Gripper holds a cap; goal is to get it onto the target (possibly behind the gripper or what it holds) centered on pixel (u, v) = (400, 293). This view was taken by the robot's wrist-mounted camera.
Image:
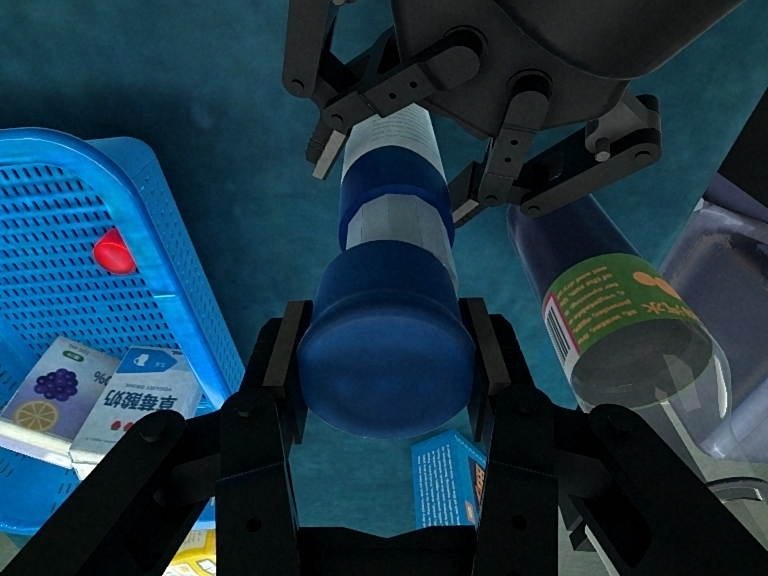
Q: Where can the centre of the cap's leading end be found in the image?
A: (385, 300)
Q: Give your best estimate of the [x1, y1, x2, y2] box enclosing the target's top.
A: [342, 244, 459, 335]
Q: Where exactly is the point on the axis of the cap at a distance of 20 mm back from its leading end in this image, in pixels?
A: (386, 340)
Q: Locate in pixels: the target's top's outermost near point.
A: (398, 244)
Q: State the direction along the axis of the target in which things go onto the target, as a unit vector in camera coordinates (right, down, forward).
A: [-0.01, -0.62, 0.78]
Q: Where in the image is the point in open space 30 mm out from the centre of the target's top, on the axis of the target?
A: (404, 360)
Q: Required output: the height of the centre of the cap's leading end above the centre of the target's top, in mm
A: 3.6 mm
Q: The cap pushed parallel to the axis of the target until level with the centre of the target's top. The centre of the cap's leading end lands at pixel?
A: (385, 293)
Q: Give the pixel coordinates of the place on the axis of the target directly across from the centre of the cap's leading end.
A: (400, 300)
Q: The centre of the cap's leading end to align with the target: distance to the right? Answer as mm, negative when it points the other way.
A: +4.9
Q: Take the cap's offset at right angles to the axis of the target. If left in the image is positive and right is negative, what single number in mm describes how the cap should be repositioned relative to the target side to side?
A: -4.9 mm
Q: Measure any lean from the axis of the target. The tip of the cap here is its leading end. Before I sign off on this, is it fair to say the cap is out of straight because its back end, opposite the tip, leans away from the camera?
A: No
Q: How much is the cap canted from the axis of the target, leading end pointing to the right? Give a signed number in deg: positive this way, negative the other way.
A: 0
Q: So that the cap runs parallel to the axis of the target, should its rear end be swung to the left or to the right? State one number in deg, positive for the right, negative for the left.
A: 0
